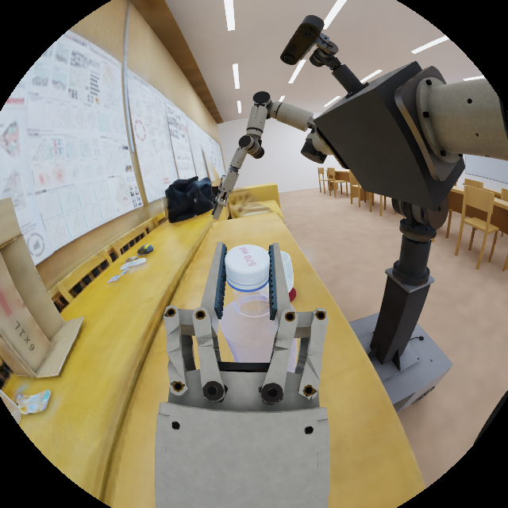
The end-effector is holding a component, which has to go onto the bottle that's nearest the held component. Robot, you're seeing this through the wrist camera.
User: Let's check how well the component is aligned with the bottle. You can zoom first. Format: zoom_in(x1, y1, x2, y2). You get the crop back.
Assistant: zoom_in(200, 230, 300, 330)
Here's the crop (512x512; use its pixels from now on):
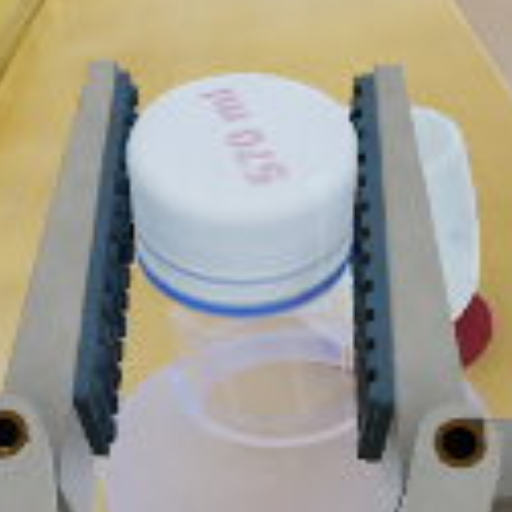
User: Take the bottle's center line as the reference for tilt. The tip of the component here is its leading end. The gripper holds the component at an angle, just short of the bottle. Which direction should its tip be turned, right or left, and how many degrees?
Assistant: Right, 8 degrees
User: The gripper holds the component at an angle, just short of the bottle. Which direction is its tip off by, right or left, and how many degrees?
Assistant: Left, 8 degrees
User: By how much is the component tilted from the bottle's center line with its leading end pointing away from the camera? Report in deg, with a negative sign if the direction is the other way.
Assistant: 14
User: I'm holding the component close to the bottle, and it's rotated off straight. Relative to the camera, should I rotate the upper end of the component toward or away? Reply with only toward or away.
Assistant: away
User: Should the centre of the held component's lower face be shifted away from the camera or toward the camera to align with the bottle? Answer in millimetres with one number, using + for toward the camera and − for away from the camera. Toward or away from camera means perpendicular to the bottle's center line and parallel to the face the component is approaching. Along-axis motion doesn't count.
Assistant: 3.6
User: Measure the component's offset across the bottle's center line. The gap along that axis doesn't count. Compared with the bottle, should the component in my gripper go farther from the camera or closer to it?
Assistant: It should go closer to the camera.
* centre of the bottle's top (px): (253, 284)
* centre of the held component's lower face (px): (244, 240)
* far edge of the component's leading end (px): (233, 171)
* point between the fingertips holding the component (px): (245, 115)
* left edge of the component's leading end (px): (135, 252)
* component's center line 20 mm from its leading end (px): (242, 138)
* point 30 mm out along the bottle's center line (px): (216, 108)
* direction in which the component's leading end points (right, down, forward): [-0.01, 0.80, 0.60]
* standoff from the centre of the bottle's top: 5.9 mm
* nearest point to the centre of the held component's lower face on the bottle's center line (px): (246, 252)
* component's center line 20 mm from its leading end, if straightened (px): (219, 124)
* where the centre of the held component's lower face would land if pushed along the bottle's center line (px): (251, 272)
